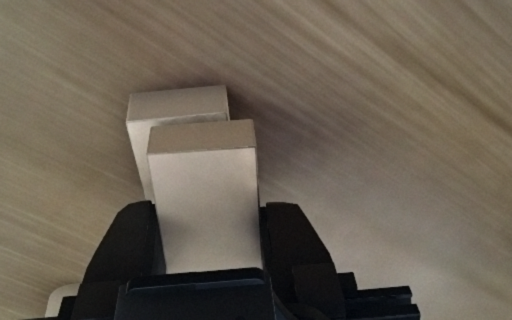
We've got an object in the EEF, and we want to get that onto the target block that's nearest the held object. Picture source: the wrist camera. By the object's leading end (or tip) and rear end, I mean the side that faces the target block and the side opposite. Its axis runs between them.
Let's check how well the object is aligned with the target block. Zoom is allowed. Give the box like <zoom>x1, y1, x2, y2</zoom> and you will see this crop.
<zoom>50, 20, 350, 320</zoom>
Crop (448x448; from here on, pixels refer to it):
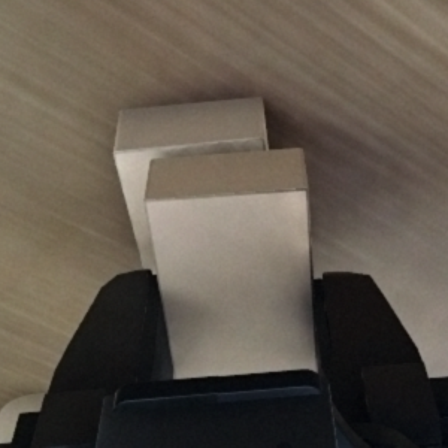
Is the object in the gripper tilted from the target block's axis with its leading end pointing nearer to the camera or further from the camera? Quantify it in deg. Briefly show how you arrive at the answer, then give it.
Leading end at [240, 275]
10 mm back along its center line: [240, 305]
If it were straight, that would be at [240, 310]
The difference has a component of 4.7 px nearer to the camera
At about 3.33 px/mm, that's 4.7 / 3.33 = 1.4 mm
Its rear end leans asin(1.4 / 10) = 8° that way, so its leading end points further from the camera
Answer: further, 8°
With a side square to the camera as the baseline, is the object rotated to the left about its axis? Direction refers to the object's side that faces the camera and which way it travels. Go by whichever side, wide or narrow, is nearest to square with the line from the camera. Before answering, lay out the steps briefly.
Across its leading end, its midline runs from [169, 281] to [310, 269]
Square to the camera, that would run from [169, 276] to [310, 274]
So it's rolled about 5° to the left
Answer: yes
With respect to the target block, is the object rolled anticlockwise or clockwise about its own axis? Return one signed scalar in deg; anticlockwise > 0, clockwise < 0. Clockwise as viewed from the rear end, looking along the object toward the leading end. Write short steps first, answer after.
Across its leading end, its midline runs from [169, 281] to [310, 269]
Matched to the target block, that would run from [170, 282] to [310, 268]
So it's rolled about 1° clockwise
Answer: -1
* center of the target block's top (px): [209, 254]
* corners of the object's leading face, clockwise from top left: [148, 158], [303, 146], [316, 372], [187, 383]
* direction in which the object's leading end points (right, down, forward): [-0.07, -0.55, 0.83]
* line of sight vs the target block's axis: 44°
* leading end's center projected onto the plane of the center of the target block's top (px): [239, 254]
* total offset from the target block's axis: 6.5 mm
